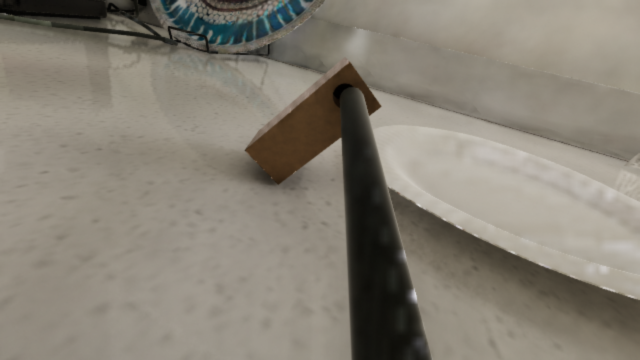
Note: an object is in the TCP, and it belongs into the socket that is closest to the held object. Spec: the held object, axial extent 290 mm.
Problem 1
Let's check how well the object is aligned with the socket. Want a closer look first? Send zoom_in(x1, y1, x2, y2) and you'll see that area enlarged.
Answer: zoom_in(300, 50, 400, 150)
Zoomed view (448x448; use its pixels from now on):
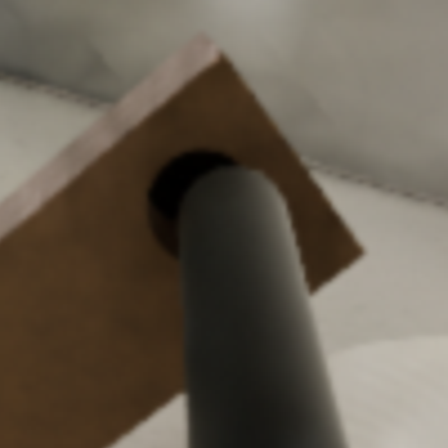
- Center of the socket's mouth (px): [202, 209]
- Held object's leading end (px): [232, 220]
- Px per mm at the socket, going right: 10.2
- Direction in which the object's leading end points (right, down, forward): [0.05, -0.55, 0.83]

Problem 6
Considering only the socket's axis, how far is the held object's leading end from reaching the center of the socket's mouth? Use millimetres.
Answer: Hard to tell when looking along the axis: roughly 3 to 17 mm. A look from the side would help.
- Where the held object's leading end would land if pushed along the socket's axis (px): [224, 201]
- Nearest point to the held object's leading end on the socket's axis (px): [209, 228]

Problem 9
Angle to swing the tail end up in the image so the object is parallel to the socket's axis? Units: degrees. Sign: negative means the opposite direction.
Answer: 7

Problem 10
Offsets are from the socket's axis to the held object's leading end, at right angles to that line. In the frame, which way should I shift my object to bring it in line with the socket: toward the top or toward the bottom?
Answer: bottom

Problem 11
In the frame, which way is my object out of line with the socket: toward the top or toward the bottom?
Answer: top

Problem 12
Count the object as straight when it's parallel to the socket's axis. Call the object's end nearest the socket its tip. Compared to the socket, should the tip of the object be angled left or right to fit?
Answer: Left.

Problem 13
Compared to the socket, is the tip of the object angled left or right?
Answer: Right.
